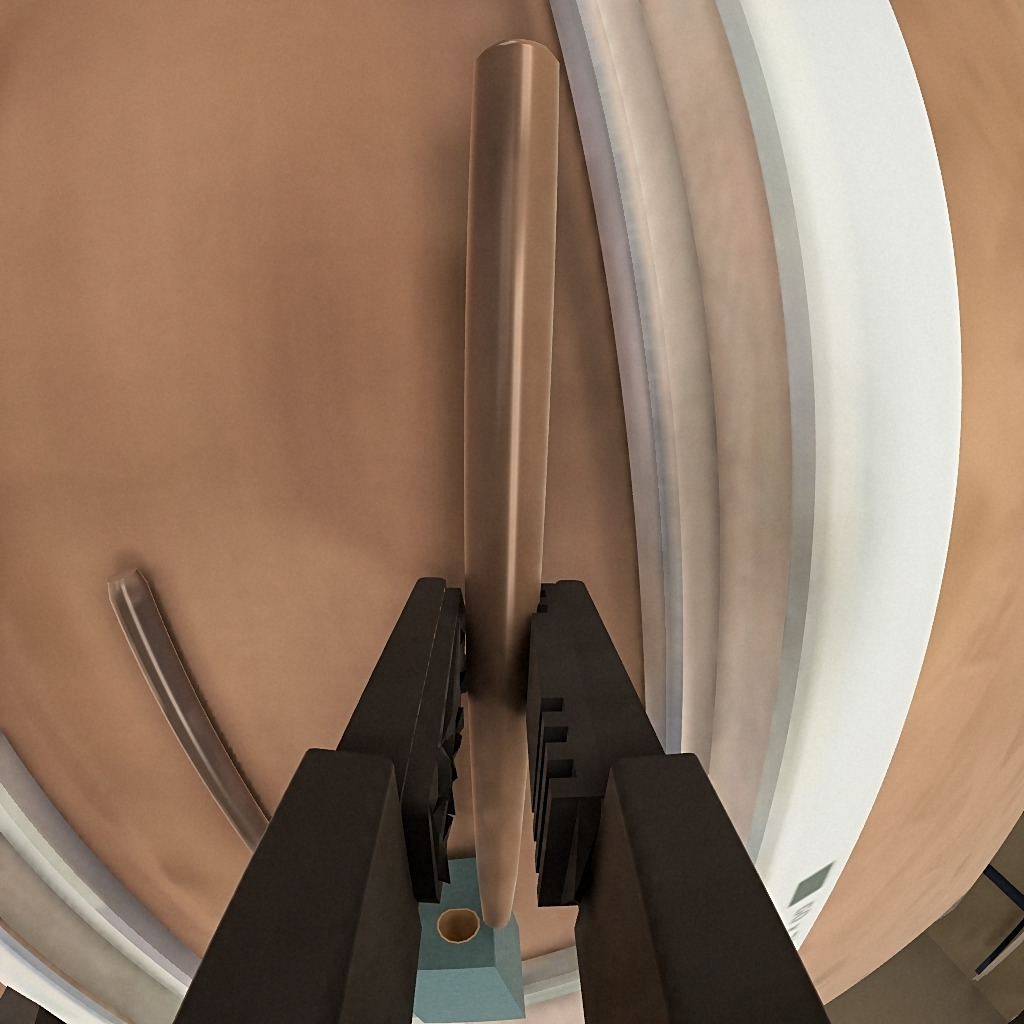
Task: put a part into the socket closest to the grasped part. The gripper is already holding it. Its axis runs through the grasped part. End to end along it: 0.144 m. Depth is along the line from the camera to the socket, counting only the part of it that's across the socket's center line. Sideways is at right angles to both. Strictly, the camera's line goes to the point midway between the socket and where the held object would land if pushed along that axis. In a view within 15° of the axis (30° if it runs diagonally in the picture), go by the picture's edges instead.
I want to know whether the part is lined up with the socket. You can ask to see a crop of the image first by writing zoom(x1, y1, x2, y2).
zoom(410, 810, 610, 1010)
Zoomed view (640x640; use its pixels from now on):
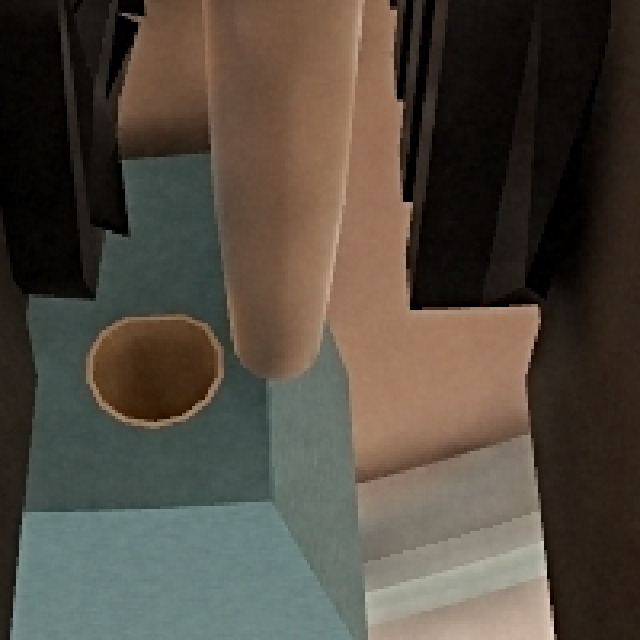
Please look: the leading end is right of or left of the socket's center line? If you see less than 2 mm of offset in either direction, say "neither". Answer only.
Right
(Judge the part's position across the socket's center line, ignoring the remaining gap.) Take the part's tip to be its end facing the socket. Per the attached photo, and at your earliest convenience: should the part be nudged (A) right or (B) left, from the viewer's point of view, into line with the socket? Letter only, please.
B
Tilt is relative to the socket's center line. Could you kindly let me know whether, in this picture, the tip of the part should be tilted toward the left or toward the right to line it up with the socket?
The tip should be tilted toward the right.
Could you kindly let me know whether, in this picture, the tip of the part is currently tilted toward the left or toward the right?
The tip is tilted toward the left.
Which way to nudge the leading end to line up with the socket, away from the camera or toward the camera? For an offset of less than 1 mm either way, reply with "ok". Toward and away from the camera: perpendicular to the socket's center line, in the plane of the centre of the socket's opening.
Away
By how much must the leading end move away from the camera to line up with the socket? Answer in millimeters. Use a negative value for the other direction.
+4.4
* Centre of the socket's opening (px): (153, 367)
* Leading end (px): (276, 352)
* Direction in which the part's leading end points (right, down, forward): [-0.03, 0.95, 0.32]
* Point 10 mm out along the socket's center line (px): (116, 303)
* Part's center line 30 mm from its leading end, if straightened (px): (174, 117)
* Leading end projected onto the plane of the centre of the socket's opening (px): (284, 370)
